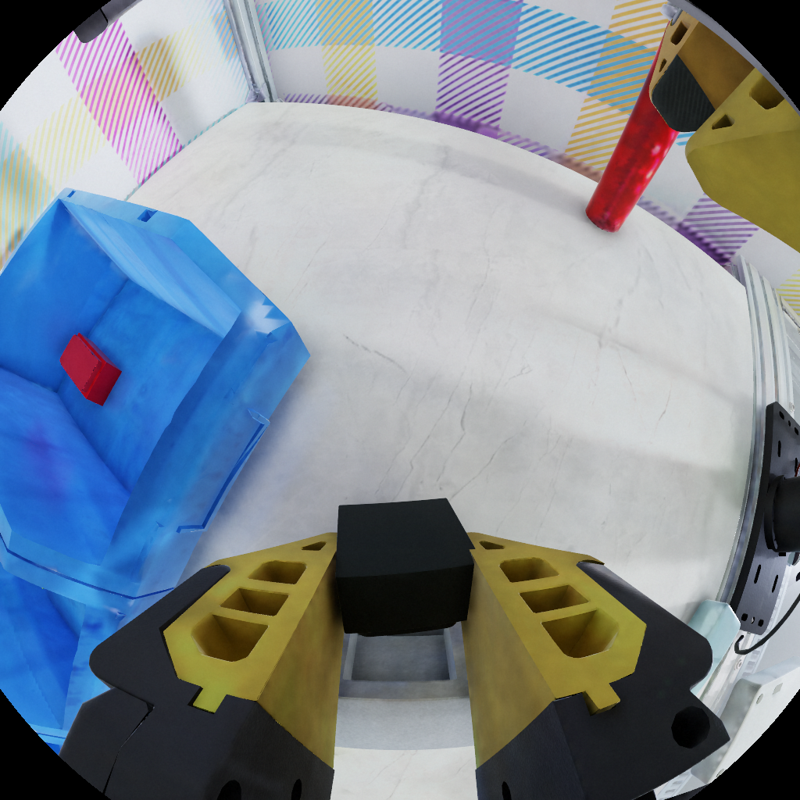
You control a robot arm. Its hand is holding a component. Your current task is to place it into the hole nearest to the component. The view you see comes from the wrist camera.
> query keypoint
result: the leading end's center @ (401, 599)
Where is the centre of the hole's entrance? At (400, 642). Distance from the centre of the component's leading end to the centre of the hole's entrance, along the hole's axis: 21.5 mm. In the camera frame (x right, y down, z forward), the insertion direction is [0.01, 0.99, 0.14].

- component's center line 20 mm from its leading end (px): (401, 545)
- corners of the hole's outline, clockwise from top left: (354, 609), (445, 609), (457, 679), (342, 679)
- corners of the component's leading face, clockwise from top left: (353, 574), (437, 566), (459, 626), (356, 638)
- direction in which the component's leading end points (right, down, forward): [0.01, 0.98, 0.20]
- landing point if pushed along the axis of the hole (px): (402, 646)
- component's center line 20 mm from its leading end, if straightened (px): (401, 542)

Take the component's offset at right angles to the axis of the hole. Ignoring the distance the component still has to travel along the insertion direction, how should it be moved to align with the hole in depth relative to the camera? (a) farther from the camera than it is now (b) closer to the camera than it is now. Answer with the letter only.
a

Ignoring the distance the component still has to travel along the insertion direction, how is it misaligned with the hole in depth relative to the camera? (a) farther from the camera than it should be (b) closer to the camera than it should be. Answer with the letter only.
b

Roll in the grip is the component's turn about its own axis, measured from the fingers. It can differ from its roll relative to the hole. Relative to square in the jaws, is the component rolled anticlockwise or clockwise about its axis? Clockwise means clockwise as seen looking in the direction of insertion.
anticlockwise

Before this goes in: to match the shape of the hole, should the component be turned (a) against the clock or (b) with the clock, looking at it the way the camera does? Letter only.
b

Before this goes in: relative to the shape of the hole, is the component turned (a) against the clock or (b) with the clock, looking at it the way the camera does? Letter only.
a

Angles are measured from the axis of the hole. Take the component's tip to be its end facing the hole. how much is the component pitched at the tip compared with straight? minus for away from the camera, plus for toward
-3.9°

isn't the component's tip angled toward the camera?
no

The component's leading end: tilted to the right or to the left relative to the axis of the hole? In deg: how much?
left, 0.1°

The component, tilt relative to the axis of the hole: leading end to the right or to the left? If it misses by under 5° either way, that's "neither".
neither

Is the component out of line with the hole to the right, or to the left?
right

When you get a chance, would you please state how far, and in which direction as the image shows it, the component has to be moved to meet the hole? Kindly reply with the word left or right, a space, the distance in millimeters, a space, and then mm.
left 0.7 mm

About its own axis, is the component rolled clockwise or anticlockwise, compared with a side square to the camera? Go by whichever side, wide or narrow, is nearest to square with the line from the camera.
anticlockwise
